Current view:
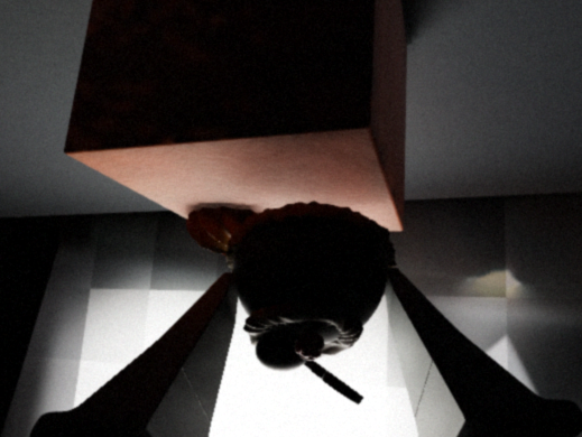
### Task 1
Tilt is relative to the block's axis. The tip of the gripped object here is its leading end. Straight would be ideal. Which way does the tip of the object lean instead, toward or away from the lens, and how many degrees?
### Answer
Away from the lens, 21°

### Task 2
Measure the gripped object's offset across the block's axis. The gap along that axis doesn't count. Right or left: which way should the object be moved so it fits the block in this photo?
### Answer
left
